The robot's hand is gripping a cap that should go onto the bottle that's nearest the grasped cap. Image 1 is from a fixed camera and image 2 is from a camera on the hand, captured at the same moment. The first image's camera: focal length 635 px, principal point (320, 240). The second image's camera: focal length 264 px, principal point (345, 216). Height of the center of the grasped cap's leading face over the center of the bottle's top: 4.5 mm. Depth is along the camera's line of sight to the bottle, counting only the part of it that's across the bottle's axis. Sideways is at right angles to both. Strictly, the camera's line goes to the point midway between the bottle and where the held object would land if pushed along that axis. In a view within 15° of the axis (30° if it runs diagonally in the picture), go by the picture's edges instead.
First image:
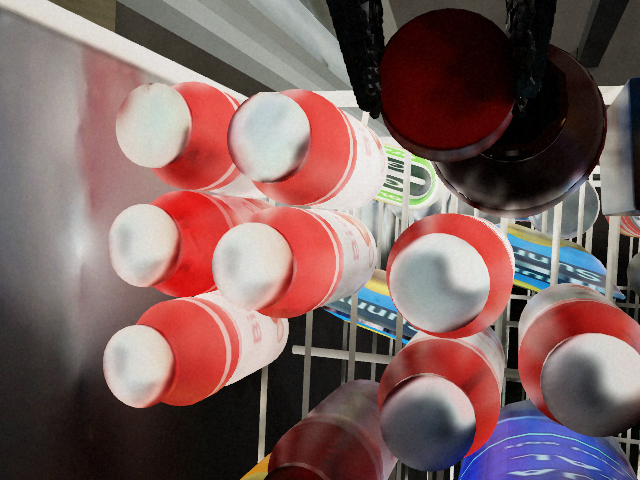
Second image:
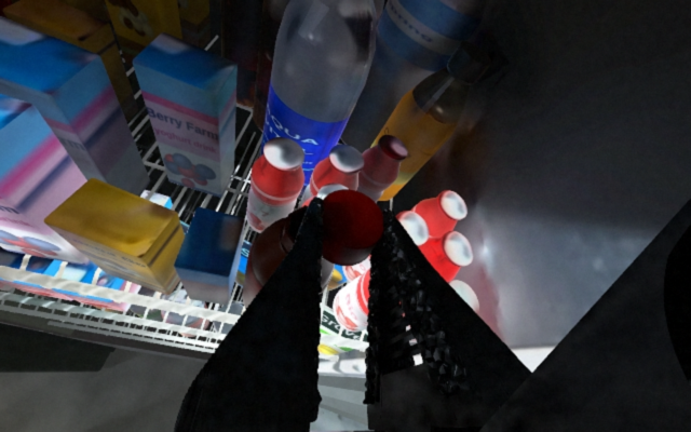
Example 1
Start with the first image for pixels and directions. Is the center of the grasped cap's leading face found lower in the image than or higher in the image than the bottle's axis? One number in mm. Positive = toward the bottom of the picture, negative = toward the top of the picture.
-1
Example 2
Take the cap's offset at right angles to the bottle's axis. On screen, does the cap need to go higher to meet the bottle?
No
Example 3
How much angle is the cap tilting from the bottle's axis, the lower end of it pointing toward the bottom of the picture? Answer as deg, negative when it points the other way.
-1
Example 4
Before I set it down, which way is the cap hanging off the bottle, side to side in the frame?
Left
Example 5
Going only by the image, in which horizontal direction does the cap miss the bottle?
Leftward
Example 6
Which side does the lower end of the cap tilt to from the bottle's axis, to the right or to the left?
Left
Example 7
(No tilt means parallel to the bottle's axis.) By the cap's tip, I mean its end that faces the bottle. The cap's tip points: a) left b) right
a
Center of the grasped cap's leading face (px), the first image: (446, 94)
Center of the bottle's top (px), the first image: (511, 100)
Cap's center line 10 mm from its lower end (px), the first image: (446, 85)
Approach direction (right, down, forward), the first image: [0.30, -0.02, 0.95]
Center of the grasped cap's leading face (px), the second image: (342, 234)
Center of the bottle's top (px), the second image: (311, 228)
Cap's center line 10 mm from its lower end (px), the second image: (349, 223)
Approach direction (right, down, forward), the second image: [-0.36, 0.47, 0.81]
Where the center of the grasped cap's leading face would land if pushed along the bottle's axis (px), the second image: (339, 238)
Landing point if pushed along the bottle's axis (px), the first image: (449, 97)
